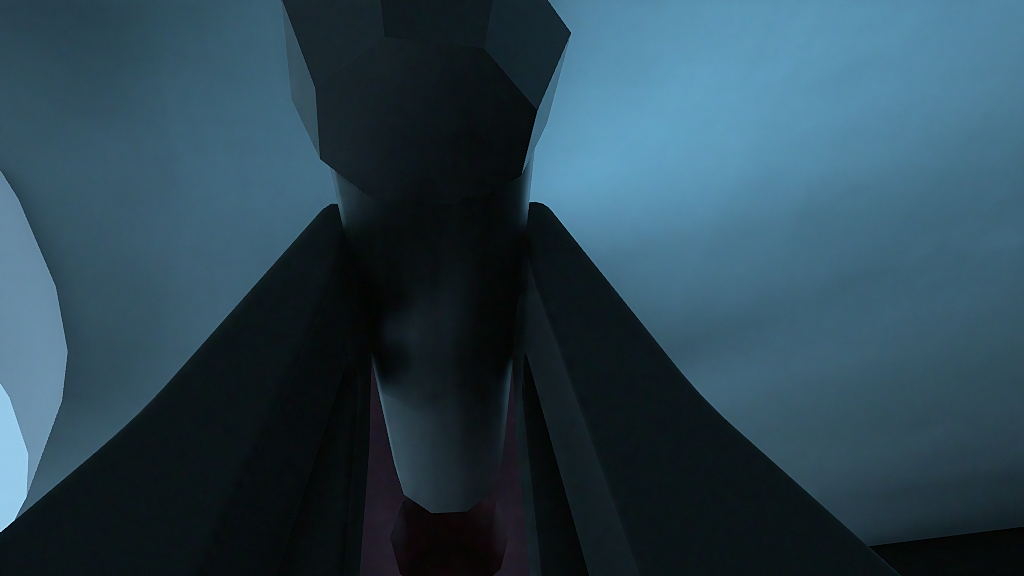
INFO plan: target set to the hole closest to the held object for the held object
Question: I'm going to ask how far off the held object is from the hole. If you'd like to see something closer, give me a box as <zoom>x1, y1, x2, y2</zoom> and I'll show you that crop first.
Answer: <zoom>220, 66, 730, 576</zoom>
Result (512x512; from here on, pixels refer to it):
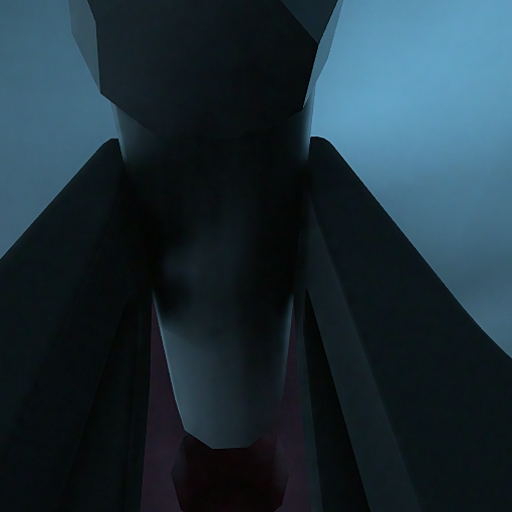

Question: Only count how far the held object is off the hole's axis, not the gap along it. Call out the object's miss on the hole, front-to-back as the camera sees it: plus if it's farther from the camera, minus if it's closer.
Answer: +3.3 mm

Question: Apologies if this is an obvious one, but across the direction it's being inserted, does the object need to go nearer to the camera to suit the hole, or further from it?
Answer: nearer

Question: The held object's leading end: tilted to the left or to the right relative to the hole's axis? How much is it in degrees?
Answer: Right, 0.7°

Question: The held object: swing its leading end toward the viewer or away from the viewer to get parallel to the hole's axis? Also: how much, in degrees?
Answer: Toward, 0.4°
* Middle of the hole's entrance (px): [231, 470]
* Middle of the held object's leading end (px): [229, 397]
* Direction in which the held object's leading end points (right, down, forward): [-0.06, 0.60, 0.80]
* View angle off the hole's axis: 17.4°
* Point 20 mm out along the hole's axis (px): [231, 428]
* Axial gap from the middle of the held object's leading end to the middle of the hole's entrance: 23.8 mm
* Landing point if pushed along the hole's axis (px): [229, 451]
